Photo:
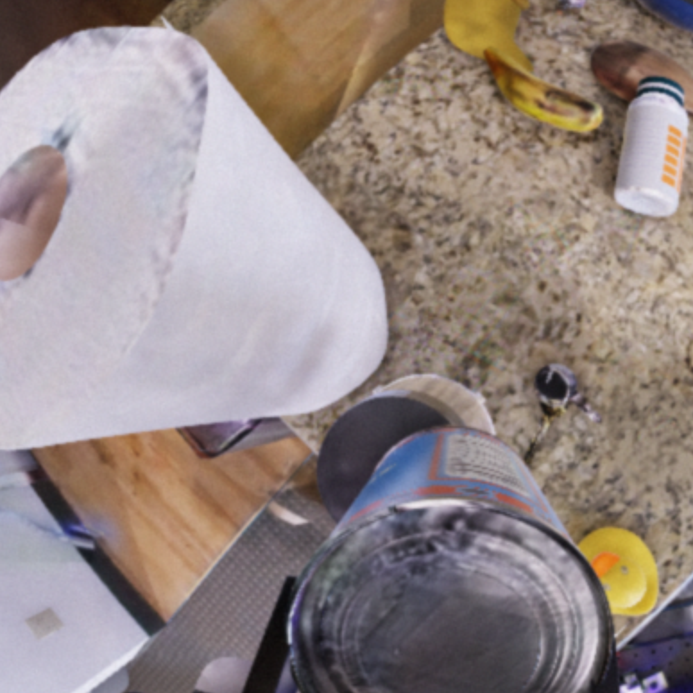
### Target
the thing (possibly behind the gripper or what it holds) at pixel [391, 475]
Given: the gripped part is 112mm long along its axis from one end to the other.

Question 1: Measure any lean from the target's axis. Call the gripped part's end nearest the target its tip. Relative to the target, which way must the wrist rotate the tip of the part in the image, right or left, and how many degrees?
Right, 3 degrees

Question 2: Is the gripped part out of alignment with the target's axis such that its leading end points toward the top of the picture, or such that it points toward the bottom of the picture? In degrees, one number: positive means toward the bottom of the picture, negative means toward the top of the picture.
-4

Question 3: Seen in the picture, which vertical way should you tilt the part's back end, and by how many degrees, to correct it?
Up, 4°

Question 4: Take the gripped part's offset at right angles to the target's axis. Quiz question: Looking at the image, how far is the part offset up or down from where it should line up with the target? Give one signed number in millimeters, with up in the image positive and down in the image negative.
-13 mm
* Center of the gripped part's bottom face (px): (452, 512)
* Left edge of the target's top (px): (315, 473)
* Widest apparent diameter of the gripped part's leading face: 174 px
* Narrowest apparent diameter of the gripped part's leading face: 165 px
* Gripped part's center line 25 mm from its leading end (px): (451, 531)
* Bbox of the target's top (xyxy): [315, 396, 469, 551]
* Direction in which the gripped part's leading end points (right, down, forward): [0.05, -0.14, 0.99]

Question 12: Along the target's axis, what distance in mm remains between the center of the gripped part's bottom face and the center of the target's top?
Unclear from nearly end-on: about 0 to 22 mm. A look from the side would help.
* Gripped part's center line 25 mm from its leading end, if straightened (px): (448, 527)
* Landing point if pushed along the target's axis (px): (454, 505)
